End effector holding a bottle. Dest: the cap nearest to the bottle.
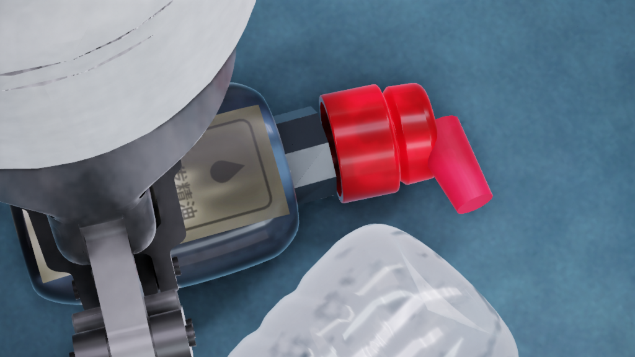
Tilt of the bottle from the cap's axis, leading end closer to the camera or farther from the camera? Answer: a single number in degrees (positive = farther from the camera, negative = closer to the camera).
3
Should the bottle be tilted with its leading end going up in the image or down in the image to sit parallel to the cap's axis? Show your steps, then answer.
Leading end at (323, 150)
50 mm back along its center line: (152, 196)
If it were straight, that would be at (149, 185)
The difference has a component of 11.7 px down in the image
At about 3.58 px/mm, that's 11.7 / 3.58 = 3.3 mm
Its tail end leans asin(3.3 / 50) = 4° that way, so its leading end points up in the image
Answer: down
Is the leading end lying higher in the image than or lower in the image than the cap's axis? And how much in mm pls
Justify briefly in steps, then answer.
Leading end at (323, 150), cap at (330, 149)
Gap along the axis ≈ 2.2 mm
Pushed straight in, it lands at (331, 148)
Its miss has a component of 0.7 px up in the image
Scale that way ≈ 3.53 px/mm
Offset = 0.7 / 3.53 = 0.2 mm
Answer: 0.2 mm higher
